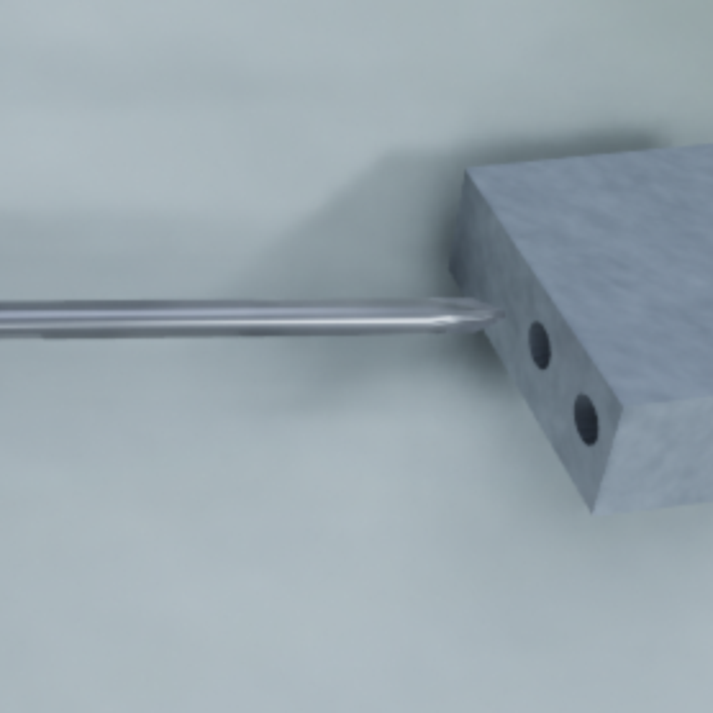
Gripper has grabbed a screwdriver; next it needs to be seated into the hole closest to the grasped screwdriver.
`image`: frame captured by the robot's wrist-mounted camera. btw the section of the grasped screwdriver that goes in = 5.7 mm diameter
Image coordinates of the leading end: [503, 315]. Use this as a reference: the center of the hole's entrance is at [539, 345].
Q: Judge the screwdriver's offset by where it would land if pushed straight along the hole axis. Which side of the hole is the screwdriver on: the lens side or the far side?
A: the lens side
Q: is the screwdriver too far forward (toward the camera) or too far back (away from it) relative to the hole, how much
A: too far forward, 2.3 mm
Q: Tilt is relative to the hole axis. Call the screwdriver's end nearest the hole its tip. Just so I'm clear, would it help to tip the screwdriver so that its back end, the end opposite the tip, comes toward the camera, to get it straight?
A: No
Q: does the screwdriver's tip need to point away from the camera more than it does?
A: no
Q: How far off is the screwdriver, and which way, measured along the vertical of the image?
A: 5.2 mm toward the top
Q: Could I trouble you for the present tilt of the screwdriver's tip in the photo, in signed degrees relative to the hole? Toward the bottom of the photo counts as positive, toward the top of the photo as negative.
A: +5.3°
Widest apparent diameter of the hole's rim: 50 px
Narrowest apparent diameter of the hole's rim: 21 px
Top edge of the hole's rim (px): [535, 320]
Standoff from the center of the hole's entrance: 0.59 cm
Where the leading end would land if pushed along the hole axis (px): [540, 311]
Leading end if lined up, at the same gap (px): [502, 349]
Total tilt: 6.7 degrees
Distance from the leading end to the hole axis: 0.57 cm
